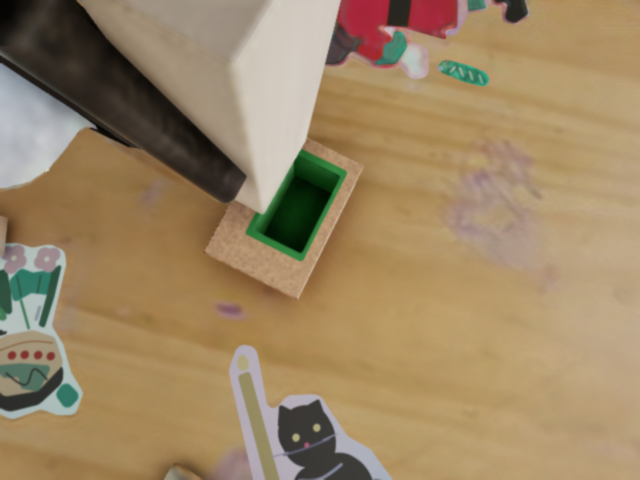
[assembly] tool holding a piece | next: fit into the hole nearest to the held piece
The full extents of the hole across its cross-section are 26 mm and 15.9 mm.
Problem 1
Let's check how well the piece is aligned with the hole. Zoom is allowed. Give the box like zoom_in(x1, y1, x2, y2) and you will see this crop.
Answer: zoom_in(60, 0, 410, 350)
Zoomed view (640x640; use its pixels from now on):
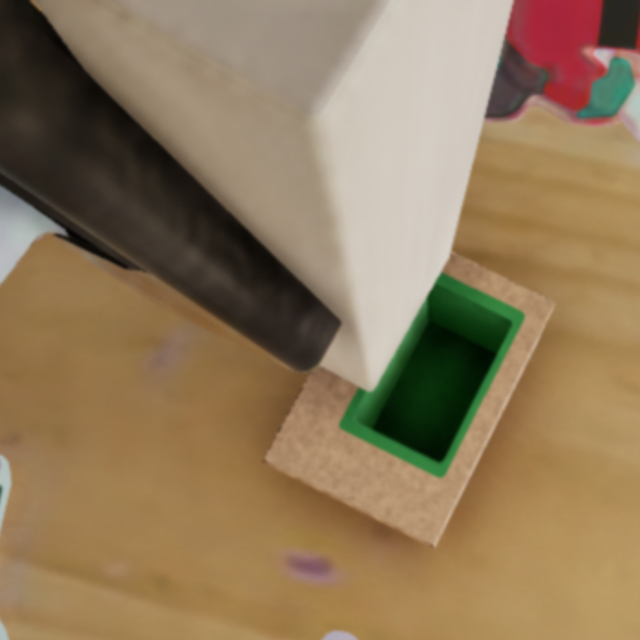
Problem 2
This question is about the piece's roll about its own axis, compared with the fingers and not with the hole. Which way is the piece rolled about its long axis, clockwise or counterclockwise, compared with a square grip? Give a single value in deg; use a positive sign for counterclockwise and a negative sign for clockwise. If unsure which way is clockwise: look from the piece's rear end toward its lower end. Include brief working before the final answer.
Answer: Across its lower end, its midline runs from (325, 275) to (411, 323)
Square in the fingers, that would run from (325, 276) to (412, 323)
So it's rolled about 1° clockwise
So: -1
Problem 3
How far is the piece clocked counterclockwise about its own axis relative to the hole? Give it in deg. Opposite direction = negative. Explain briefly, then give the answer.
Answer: Across its lower end, its midline runs from (325, 275) to (411, 323)
Matched to the hole, that would run from (325, 276) to (412, 322)
So it's rolled about 2° clockwise
So: -2
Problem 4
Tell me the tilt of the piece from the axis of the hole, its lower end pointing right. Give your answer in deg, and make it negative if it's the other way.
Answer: -4
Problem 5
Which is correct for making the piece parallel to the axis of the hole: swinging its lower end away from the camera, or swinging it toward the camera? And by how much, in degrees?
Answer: Toward, 4 degrees
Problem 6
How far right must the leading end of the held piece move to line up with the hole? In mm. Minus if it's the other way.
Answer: 7.2
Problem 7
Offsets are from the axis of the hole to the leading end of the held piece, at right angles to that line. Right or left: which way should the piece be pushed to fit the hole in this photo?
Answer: It should be pushed to the right.
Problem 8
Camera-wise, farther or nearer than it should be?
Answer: Farther
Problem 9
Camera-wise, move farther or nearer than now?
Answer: Nearer
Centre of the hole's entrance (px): (433, 369)
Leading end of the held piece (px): (369, 299)
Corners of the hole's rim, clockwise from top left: (425, 278), (513, 321), (441, 464), (350, 419)
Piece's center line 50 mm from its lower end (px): (347, 122)
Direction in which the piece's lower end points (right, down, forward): [-0.12, 0.07, 0.99]
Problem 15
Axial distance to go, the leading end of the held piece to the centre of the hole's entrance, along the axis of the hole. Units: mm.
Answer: Hard to tell from nearly end-on: about 0 to 11 mm. A look from the side would settle it.
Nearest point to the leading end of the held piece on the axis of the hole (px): (432, 357)
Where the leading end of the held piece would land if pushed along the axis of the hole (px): (374, 315)
